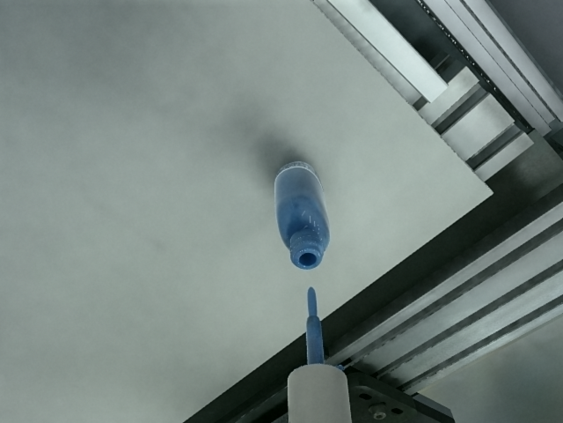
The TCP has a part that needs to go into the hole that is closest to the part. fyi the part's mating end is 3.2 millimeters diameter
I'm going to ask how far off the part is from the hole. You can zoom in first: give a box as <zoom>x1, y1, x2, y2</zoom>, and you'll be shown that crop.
<zoom>250, 240, 390, 380</zoom>
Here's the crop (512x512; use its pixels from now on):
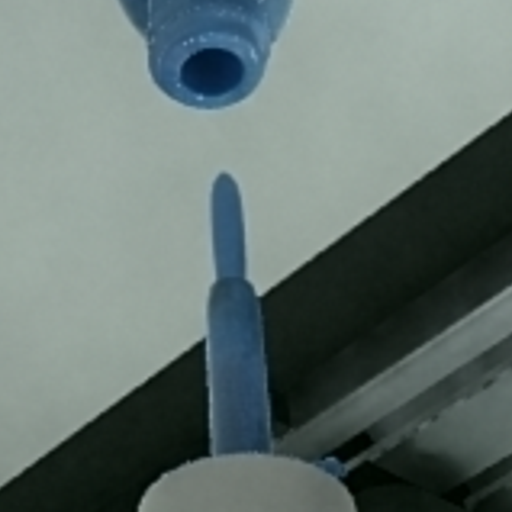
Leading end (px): (224, 176)
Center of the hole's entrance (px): (211, 72)
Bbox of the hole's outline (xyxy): [181, 50, 242, 95]
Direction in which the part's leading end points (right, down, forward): [0.01, -0.60, 0.80]
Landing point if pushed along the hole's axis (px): (215, 102)
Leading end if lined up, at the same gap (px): (220, 146)
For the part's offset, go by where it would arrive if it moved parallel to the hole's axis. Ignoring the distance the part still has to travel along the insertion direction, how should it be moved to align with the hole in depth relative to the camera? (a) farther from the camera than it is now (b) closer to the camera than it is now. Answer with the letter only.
b
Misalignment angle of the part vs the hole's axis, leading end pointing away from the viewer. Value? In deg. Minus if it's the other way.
-1
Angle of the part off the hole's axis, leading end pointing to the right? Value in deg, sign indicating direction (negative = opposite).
2
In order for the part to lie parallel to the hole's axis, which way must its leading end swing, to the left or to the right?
Left
